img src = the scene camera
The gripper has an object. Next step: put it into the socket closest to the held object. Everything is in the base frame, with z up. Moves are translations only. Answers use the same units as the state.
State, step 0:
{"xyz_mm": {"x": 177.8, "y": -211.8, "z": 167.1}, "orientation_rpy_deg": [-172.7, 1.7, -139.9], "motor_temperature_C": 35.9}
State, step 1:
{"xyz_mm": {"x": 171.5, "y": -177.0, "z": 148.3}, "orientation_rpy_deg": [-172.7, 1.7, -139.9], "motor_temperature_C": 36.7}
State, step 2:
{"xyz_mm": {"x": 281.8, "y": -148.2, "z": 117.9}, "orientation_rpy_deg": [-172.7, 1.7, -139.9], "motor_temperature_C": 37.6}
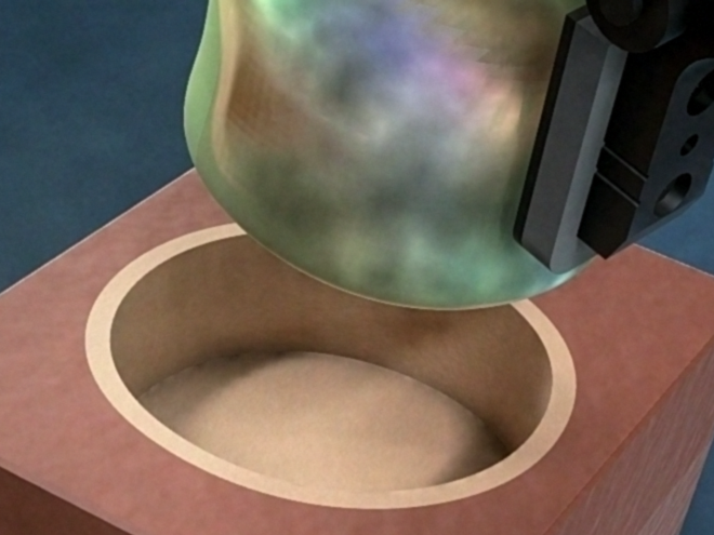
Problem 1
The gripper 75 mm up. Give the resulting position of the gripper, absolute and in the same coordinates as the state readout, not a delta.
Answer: {"x": 281.8, "y": -148.2, "z": 192.9}
